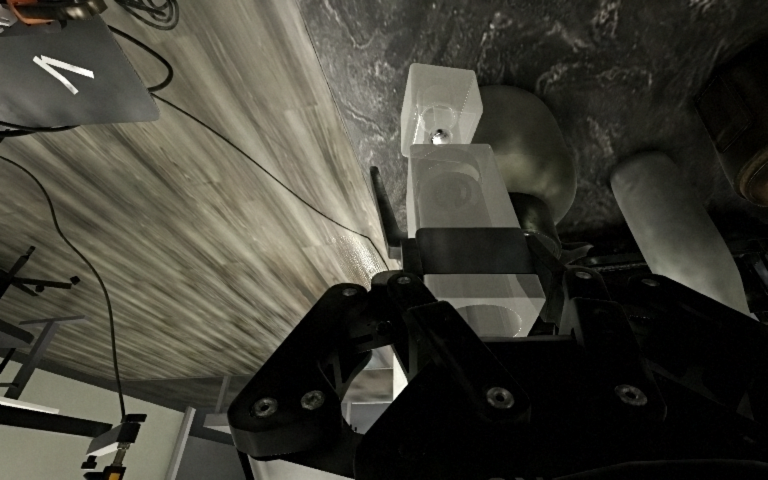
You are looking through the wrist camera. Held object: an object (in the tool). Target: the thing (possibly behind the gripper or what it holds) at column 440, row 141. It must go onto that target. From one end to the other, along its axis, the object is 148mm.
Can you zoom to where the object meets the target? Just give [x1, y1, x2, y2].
[390, 130, 550, 290]
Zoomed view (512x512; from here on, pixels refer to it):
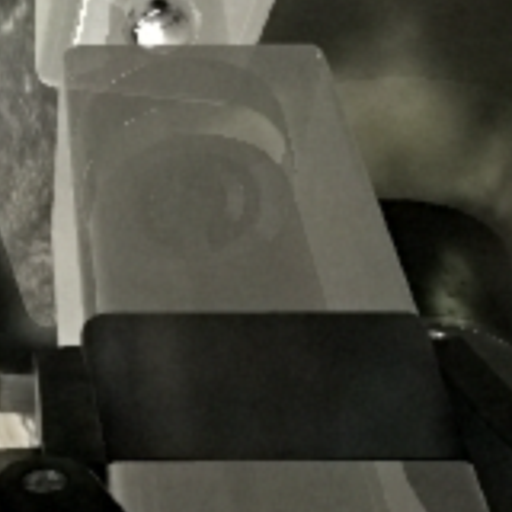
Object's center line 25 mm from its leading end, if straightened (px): (189, 248)
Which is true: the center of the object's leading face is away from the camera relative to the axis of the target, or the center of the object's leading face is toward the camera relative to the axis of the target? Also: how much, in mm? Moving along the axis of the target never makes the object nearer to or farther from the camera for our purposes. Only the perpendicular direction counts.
0.3 mm toward
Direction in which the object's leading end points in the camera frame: [0.00, -0.73, 0.68]
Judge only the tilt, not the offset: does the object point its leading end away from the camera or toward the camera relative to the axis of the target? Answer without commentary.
Away
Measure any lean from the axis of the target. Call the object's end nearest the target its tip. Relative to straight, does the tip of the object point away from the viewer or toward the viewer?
away
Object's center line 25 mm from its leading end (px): (194, 235)
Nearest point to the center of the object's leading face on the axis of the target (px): (174, 150)
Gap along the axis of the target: 33.5 mm
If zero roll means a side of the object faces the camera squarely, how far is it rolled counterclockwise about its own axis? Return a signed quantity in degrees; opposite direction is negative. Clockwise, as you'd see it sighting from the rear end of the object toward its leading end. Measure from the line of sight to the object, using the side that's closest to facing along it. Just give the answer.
-15.4
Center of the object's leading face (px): (178, 149)
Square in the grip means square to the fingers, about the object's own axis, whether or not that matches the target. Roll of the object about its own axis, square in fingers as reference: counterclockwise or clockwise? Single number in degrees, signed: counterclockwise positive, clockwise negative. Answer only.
-2.5
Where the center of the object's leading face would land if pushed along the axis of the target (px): (165, 35)
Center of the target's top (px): (162, 36)
